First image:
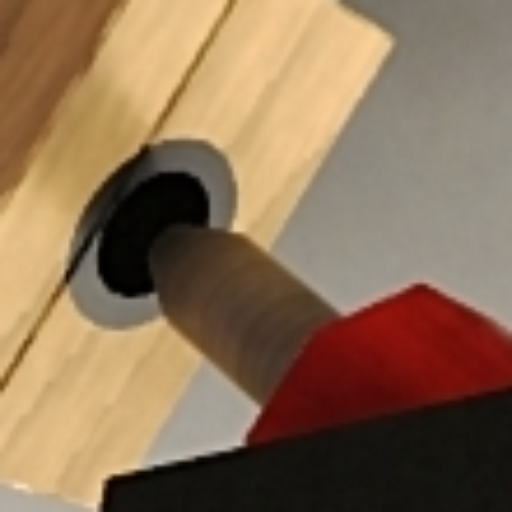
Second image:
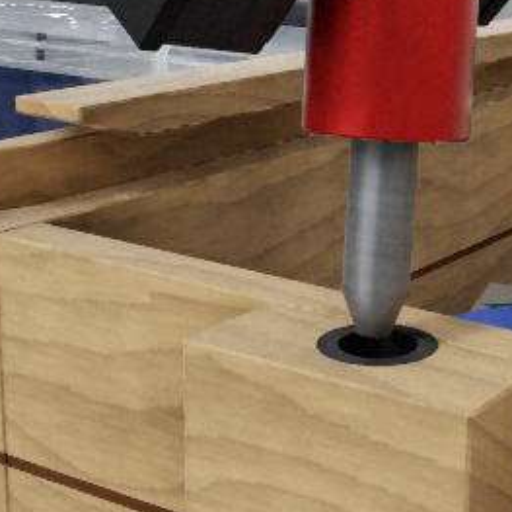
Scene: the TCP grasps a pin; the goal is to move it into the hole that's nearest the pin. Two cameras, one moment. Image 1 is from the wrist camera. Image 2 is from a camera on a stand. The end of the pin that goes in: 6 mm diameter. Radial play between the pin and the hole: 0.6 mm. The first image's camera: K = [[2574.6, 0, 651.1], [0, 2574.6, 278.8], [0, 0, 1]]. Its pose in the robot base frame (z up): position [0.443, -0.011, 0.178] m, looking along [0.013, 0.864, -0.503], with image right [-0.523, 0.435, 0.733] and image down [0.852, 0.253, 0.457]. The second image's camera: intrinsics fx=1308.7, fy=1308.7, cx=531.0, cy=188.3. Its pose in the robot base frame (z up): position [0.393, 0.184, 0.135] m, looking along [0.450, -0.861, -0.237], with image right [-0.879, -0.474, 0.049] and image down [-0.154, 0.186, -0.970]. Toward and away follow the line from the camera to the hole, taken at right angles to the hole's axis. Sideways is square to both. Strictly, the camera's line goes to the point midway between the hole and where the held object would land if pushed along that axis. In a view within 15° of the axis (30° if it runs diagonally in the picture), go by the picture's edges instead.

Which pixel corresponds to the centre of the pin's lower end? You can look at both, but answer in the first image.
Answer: (171, 248)
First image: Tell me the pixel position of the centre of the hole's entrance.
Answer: (154, 234)
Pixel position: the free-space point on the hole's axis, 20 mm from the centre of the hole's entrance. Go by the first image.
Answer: (424, 425)
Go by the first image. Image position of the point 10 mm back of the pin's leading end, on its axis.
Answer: (278, 341)
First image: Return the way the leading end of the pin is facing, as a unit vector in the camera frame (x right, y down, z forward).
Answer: [-0.64, -0.46, 0.62]
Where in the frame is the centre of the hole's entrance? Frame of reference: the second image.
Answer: (377, 343)
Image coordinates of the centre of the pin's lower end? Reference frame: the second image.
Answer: (372, 335)
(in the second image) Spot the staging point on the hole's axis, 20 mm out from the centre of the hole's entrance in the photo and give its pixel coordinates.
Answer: (382, 126)
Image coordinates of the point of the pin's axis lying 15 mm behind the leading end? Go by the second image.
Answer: (382, 169)
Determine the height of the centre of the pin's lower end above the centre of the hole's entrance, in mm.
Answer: 0.9 mm
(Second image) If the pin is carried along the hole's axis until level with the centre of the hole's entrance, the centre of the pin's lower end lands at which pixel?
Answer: (372, 345)
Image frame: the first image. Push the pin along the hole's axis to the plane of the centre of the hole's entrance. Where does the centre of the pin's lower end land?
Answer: (159, 240)
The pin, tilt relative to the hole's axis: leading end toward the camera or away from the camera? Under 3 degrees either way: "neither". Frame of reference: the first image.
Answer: away
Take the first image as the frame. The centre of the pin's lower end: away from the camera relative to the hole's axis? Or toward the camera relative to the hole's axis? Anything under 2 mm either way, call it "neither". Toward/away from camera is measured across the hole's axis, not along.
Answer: neither
